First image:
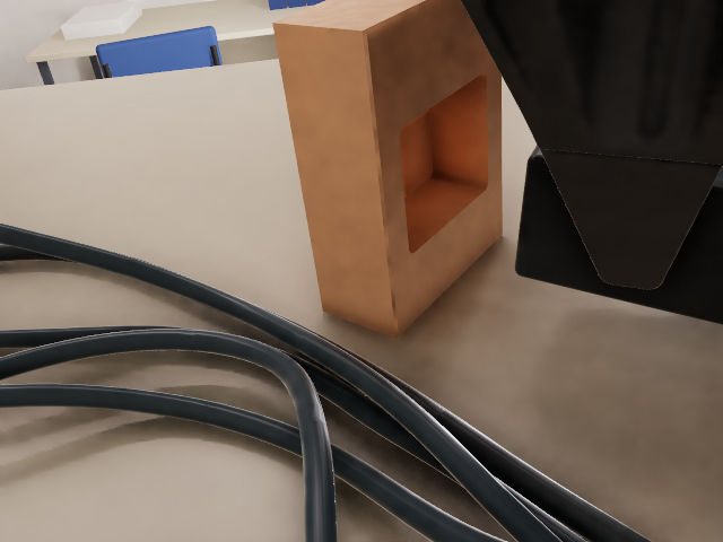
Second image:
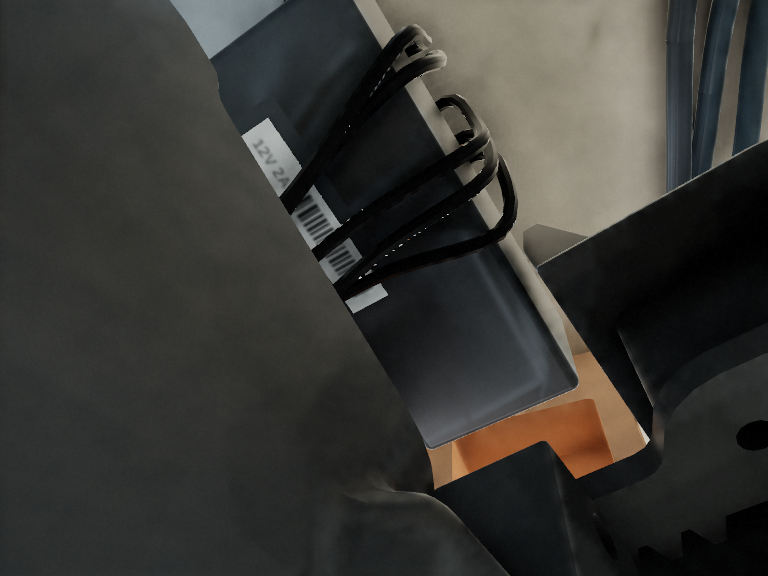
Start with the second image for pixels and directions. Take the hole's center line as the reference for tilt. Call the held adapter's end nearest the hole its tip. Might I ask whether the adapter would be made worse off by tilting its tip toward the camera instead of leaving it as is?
Yes
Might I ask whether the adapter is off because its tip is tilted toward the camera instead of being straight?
Yes
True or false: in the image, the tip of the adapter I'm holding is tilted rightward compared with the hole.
True
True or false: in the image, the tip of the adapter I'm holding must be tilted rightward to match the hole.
False
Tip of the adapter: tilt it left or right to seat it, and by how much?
Left by 10°
